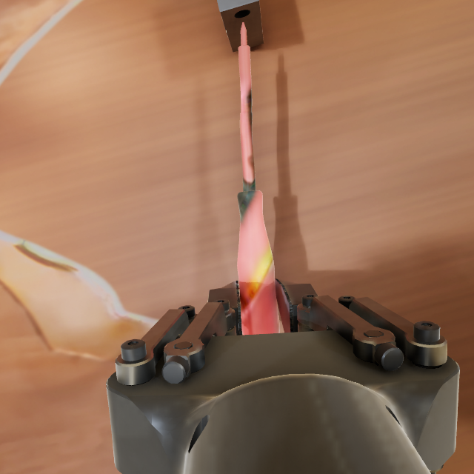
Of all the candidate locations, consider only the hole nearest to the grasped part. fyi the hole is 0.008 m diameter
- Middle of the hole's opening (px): [242, 13]
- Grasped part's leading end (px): [243, 22]
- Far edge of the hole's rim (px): [243, 17]
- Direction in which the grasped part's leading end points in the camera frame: [-0.06, -1.00, -0.06]
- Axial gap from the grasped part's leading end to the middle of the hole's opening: 0.26 cm
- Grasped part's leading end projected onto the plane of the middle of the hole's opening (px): [241, 17]
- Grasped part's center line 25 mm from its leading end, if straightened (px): [255, 72]
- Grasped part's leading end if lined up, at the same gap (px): [243, 19]
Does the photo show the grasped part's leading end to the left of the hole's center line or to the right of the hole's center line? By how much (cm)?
0.06 cm left
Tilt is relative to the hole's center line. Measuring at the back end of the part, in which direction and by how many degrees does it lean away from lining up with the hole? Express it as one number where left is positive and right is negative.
+10°
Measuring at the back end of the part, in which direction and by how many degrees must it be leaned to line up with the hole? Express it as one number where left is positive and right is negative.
-10°
